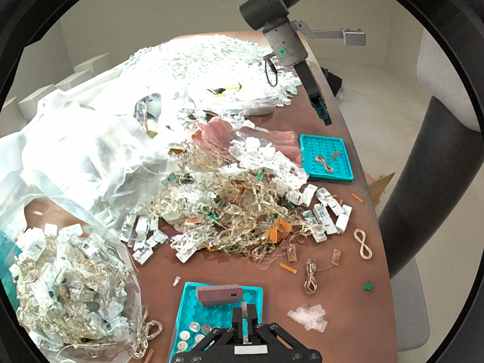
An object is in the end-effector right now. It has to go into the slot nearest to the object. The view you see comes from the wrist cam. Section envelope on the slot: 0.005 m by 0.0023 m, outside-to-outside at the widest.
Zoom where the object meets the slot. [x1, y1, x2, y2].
[180, 250, 280, 350]
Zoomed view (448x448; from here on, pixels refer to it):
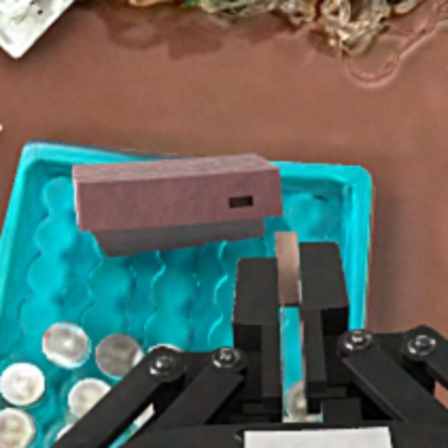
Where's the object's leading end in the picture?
[286, 234]
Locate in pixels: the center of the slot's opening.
[240, 201]
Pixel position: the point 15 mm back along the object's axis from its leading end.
[288, 282]
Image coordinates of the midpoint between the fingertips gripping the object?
[287, 267]
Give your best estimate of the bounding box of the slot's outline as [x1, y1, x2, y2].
[228, 195, 253, 208]
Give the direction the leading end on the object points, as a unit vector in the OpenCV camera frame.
[-0.02, -0.16, 0.99]
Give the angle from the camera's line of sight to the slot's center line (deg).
14°
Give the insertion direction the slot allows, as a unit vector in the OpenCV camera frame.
[-0.21, 0.31, 0.93]
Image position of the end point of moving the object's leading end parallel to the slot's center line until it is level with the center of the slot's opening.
[281, 230]
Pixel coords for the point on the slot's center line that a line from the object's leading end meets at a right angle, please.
[244, 205]
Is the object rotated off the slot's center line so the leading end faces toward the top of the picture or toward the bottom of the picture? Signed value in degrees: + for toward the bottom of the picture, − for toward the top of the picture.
-27
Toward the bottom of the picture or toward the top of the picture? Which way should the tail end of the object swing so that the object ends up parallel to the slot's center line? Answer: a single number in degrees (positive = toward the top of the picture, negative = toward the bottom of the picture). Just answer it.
27
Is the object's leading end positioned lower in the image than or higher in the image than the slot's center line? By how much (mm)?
lower, 6.2 mm
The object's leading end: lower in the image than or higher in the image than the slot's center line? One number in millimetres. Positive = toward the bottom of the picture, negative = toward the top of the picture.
6.2
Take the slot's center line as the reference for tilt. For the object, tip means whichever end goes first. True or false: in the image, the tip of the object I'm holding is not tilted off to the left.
True
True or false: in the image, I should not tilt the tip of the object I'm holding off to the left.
False
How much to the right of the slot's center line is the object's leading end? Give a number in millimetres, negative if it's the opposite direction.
8.2
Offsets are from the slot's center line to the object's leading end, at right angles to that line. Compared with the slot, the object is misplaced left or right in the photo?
Right
